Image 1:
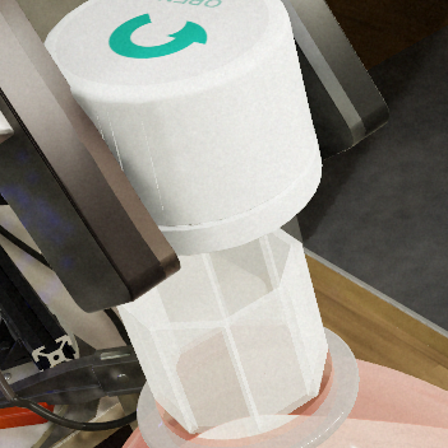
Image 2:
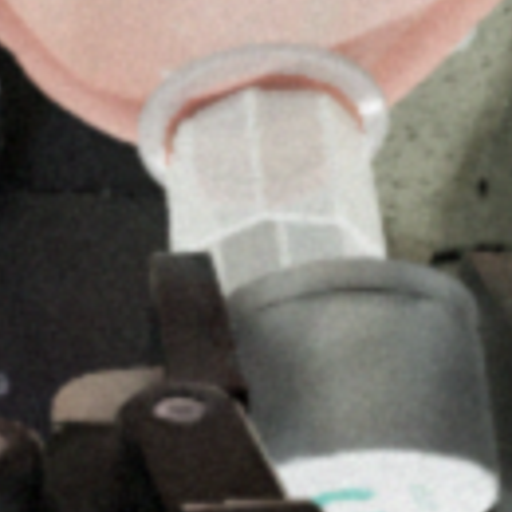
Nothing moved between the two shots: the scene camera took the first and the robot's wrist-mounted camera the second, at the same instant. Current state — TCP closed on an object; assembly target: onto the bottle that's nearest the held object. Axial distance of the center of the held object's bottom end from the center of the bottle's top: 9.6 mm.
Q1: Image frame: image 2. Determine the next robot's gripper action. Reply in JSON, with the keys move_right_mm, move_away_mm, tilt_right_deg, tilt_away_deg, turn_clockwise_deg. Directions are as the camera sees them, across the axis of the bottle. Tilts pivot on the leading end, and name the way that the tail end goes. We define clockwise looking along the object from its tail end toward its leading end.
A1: {"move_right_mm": -6.5, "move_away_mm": 2.4, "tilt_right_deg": 2, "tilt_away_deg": -4, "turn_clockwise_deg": 0}
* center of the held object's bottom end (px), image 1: (205, 182)
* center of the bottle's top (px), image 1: (207, 269)
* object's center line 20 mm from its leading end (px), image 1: (169, 50)
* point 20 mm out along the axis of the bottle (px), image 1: (167, 143)
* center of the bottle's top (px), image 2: (278, 274)
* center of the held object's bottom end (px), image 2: (340, 322)
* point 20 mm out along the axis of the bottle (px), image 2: (296, 416)
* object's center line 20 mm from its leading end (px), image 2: (358, 480)
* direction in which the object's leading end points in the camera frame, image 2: [-0.01, -0.86, 0.50]
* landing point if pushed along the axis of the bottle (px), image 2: (329, 256)
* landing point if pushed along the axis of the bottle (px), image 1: (223, 239)
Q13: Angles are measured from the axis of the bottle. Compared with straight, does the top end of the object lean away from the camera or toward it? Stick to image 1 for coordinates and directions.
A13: toward
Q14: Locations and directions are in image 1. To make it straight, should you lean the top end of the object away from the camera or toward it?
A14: away
